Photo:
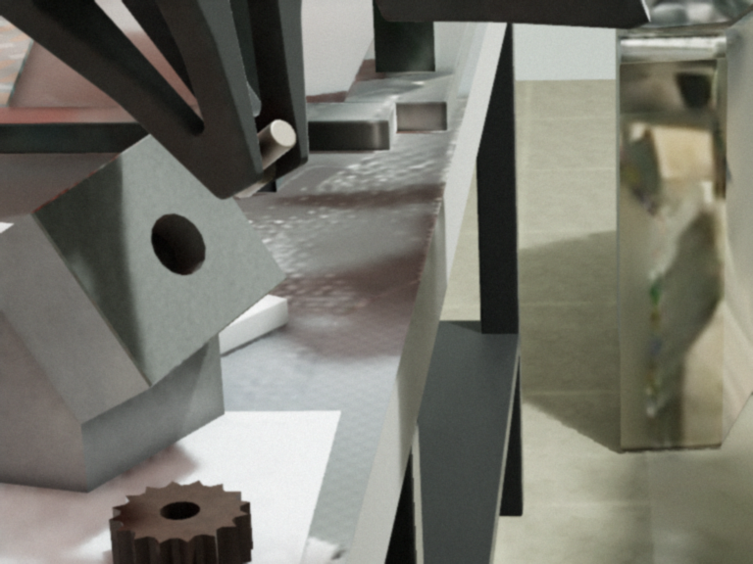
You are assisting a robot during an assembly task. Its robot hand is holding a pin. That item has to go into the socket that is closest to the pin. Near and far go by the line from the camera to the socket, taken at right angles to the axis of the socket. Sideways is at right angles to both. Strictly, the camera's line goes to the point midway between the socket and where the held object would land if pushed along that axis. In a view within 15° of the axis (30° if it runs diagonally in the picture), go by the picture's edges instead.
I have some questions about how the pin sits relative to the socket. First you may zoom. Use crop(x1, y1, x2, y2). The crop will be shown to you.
crop(0, 20, 360, 380)
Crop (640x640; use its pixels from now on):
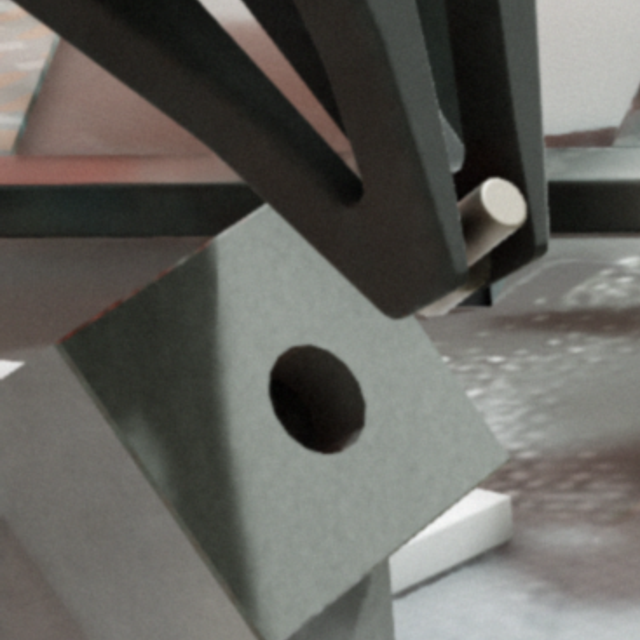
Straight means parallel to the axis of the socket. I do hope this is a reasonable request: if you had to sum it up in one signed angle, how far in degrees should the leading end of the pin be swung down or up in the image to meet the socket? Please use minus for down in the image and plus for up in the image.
+5°
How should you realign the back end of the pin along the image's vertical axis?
Tilt it down
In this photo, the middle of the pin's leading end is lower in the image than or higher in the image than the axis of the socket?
Higher
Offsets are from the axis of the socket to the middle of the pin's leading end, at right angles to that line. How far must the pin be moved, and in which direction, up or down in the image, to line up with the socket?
7.5 mm down
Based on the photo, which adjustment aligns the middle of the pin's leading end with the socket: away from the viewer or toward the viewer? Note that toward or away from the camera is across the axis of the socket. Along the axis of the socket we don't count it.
Away
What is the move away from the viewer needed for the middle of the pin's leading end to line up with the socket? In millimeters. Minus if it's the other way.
4.8
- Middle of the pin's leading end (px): (417, 271)
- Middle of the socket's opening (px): (317, 399)
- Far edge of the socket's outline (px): (355, 376)
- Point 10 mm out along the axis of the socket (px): (360, 373)
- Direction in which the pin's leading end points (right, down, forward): [-0.59, 0.40, 0.70]
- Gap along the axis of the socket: 35.0 mm
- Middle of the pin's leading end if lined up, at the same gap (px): (471, 307)
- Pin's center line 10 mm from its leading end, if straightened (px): (463, 242)
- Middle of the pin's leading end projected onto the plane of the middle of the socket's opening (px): (264, 366)
